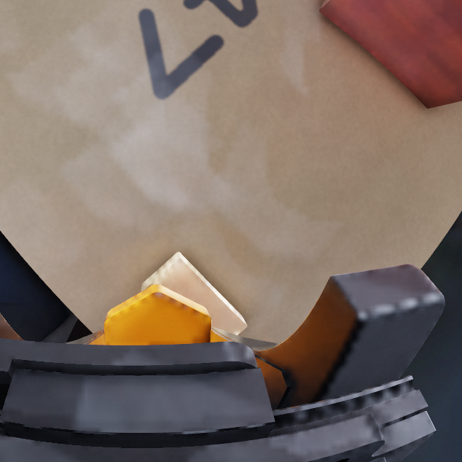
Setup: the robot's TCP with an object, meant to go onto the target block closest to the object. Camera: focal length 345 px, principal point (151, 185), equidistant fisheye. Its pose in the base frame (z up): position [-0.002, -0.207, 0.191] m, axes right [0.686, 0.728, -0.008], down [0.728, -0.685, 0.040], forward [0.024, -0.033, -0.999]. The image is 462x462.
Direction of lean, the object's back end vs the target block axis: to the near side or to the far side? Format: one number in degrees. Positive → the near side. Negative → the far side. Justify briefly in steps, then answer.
If it were straight, the object would be seen about 27° from end-on
It's seen about 22° from end-on
Its back end leans 27 - 22 = 5° to the near side, so its leading end points to the far side
=> +5
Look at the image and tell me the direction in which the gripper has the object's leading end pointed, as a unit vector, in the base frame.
[0.06, -0.07, -1.00]
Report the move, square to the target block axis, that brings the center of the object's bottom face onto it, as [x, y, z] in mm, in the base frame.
[11.8, 17.8, 0.0]
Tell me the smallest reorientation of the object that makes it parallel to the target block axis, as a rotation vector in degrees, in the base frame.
[4, 4, 0]
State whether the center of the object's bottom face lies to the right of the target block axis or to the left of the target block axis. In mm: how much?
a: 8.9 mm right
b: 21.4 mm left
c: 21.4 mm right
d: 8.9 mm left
b
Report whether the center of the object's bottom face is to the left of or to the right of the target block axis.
left
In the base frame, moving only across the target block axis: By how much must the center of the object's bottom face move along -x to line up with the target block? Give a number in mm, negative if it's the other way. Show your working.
Move right ≈ 21.4 mm, along [0.56, 0.83, 0.00]
Move to the far side ≈ -0.3 mm, along [0.83, -0.56, 0.00]
x: 21.4 × 0.56 + -0.3 × 0.83 = 11.7 mm
=> -11.7
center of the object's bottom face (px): (157, 336)
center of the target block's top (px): (196, 311)
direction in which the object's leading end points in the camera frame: [0.00, 0.06, 1.00]
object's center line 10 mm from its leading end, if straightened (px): (158, 346)
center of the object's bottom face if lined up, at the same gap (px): (201, 329)
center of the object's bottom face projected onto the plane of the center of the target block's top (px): (157, 317)
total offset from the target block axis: 21.4 mm
